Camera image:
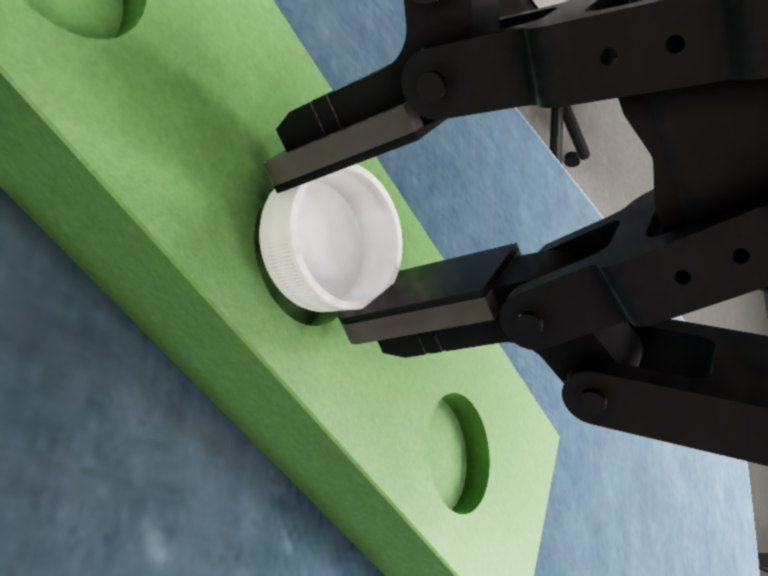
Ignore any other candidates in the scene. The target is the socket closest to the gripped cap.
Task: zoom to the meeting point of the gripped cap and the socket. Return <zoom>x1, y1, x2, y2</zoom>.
<zoom>140, 120, 460, 440</zoom>
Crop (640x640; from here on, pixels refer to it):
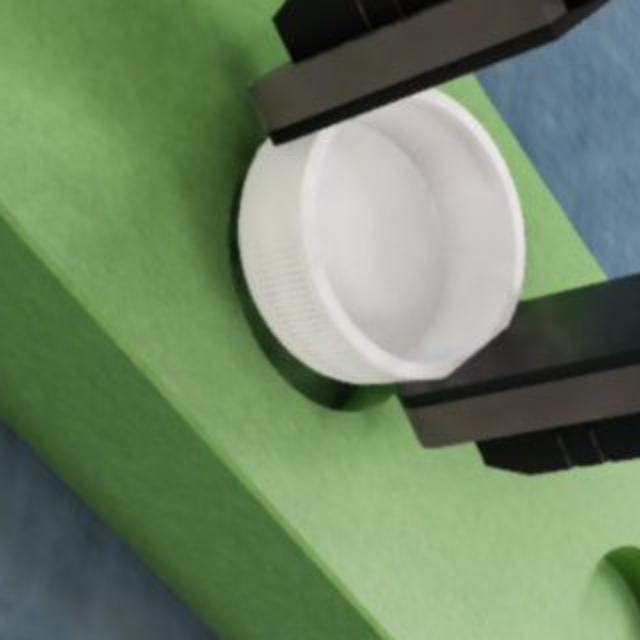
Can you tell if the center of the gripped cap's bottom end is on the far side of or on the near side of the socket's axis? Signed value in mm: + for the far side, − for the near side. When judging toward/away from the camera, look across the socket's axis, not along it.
-0.9
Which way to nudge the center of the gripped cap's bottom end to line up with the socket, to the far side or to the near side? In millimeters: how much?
0.9 mm to the far side
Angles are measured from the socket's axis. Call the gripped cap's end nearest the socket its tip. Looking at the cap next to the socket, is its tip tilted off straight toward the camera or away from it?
Its tip is tilted off away from the camera.
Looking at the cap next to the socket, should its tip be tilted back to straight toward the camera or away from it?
Its tip should be tilted back toward the camera.
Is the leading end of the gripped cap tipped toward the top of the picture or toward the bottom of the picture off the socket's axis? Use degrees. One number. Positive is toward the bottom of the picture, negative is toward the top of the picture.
-3
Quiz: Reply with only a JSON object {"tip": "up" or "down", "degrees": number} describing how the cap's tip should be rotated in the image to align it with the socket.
{"tip": "down", "degrees": 3}
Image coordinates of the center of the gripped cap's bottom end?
[343, 246]
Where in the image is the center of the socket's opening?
[334, 269]
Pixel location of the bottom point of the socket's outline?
[375, 407]
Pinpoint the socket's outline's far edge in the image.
[415, 244]
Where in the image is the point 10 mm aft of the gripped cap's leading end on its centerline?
[401, 233]
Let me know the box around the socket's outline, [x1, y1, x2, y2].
[229, 130, 424, 412]
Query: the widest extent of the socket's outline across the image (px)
289
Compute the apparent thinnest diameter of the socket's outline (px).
185
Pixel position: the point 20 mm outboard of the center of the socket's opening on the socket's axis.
[472, 229]
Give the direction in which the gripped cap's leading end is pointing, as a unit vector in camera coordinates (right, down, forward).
[-0.70, 0.10, 0.70]
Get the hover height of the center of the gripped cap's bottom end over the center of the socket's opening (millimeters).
3.0
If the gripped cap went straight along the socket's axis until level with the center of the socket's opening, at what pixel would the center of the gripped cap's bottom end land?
[323, 252]
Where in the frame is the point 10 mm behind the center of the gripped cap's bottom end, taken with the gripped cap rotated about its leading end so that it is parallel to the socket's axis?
[411, 225]
